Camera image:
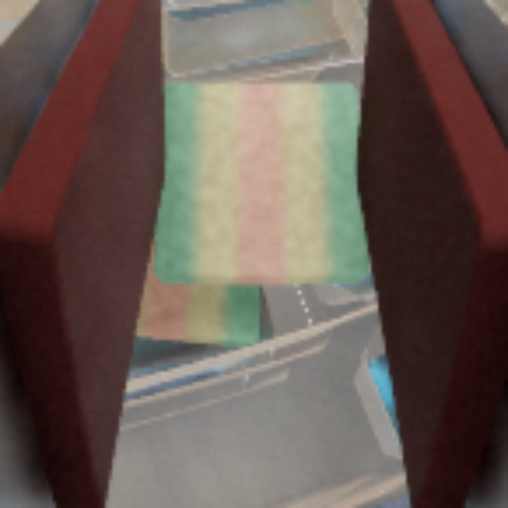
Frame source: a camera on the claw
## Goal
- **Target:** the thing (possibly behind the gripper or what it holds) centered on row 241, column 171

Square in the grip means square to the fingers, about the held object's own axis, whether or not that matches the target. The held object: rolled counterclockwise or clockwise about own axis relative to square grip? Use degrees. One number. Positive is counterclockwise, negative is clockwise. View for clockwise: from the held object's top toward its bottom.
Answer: +1
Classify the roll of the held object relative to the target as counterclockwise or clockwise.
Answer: counterclockwise
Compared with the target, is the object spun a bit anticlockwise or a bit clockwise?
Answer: anticlockwise
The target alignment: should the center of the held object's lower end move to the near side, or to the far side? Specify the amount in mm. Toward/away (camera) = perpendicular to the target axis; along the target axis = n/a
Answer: near side, 5 mm
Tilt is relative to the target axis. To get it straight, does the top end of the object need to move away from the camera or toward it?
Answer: Away
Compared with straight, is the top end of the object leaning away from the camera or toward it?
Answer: Toward
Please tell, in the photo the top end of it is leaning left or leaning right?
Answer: left
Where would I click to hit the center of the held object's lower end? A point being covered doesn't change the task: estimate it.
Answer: x=260, y=185
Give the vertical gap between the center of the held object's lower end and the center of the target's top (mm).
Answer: 11 mm
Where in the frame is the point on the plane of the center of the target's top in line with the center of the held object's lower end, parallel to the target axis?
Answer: x=239, y=225
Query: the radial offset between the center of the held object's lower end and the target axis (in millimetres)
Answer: 8 mm
